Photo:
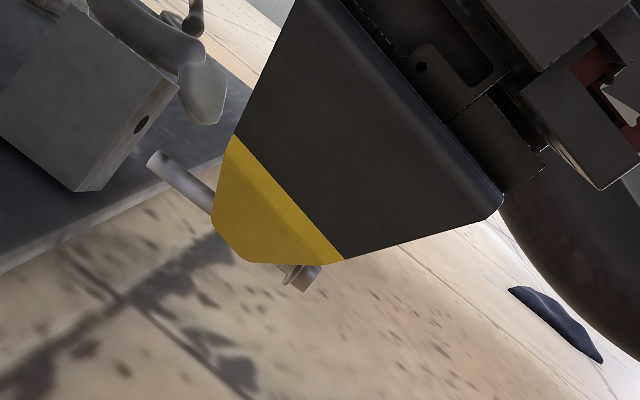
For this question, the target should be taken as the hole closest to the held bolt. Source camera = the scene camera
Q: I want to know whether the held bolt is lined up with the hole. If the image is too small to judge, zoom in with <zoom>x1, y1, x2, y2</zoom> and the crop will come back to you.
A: <zoom>110, 80, 270, 240</zoom>
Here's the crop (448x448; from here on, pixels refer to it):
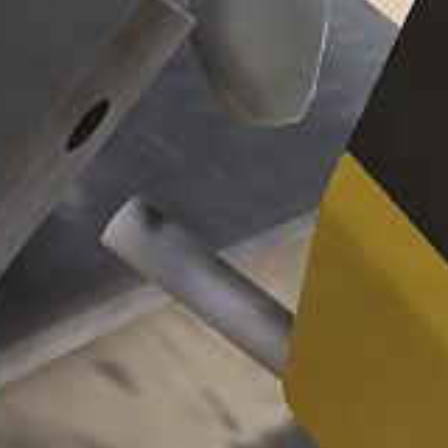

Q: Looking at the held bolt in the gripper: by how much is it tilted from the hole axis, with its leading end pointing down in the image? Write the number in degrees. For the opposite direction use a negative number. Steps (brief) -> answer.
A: Leading end at [121, 218]
10 mm back along its center line: [205, 284]
If it were straight, that would be at [205, 284]
The difference has a component of 0.7 px up in the image
At about 10.7 px/mm, that's 0.7 / 10.7 = 0.1 mm
Its tail end leans asin(0.1 / 10) = 1° that way, so its leading end points down in the image
So: 1

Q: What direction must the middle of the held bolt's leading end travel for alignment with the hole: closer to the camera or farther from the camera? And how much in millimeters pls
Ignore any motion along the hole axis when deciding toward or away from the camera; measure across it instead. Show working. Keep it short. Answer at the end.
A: Leading end at [121, 218], hole at [87, 125]
Gap along the axis ≈ 9.4 mm
Pushed straight in, it lands at [41, 156]
Its miss has a component of 16.1 px closer to the camera
Scale that way ≈ 2.71 px/mm
Offset = 16.1 / 2.71 = 5.9 mm
So: 5.9 mm farther
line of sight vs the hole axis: 76°
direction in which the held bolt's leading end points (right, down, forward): [-0.79, -0.61, -0.04]
